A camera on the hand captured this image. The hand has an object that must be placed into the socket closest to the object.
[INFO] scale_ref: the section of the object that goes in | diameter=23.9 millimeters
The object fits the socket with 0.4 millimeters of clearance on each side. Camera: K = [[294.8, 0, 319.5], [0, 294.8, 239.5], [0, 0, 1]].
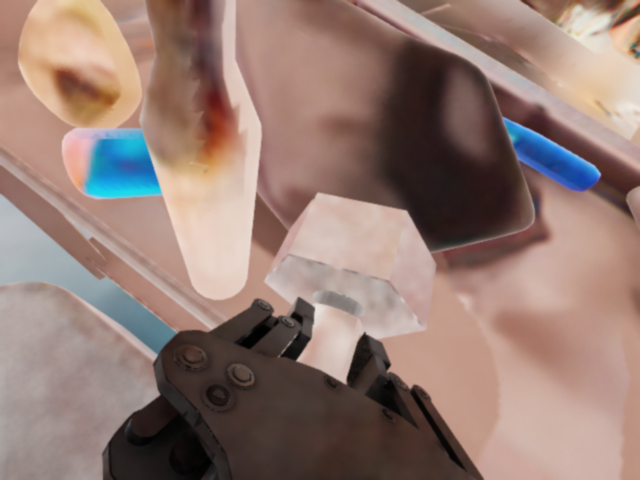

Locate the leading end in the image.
(336,312)

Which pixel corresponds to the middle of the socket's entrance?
(338,304)

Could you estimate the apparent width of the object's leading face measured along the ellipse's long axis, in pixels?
55 px

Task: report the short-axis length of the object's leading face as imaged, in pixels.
9 px

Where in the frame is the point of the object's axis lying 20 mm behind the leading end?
(321,358)

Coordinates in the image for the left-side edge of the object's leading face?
(311,303)

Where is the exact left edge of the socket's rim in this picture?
(312,295)

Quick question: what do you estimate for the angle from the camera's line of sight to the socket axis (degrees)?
69°

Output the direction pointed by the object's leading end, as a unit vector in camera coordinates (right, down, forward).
[0.34, -0.87, 0.35]

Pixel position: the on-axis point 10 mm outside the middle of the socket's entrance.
(331,325)

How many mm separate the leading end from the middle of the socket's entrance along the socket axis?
4.1 mm

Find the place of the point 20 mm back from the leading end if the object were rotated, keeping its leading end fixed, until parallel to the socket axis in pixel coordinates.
(321,357)

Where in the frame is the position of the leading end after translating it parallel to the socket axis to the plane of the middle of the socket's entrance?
(339,304)

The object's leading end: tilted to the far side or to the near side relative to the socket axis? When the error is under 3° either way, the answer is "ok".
Near side

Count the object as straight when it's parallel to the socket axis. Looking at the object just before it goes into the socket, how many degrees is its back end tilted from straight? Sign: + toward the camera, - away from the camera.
-11°
